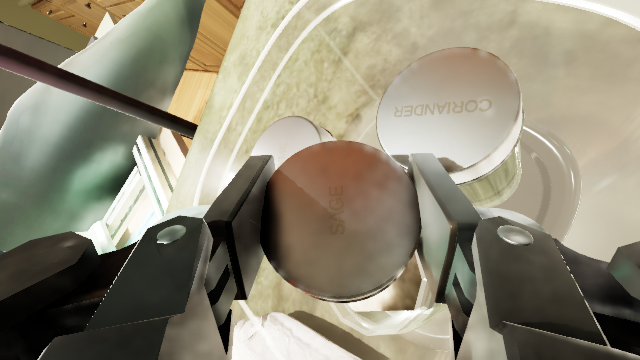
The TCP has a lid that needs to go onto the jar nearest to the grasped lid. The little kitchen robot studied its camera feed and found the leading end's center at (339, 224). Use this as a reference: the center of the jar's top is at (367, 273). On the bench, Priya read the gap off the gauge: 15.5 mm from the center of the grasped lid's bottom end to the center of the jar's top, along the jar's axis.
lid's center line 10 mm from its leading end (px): (337, 214)
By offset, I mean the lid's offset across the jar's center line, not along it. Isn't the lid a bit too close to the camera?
No
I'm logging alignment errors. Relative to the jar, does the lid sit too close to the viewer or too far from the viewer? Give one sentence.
It sits too far from the viewer.
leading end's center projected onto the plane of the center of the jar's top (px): (362, 228)
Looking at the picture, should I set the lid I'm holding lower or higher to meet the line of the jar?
lower
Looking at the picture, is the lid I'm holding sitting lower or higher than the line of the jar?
higher
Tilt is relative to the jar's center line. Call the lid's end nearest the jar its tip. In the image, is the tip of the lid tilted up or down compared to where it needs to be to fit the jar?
down
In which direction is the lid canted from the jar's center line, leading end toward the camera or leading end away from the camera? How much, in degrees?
away, 26°
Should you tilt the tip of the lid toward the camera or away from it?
toward
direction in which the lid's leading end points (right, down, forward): [0.13, 0.40, 0.91]
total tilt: 28°
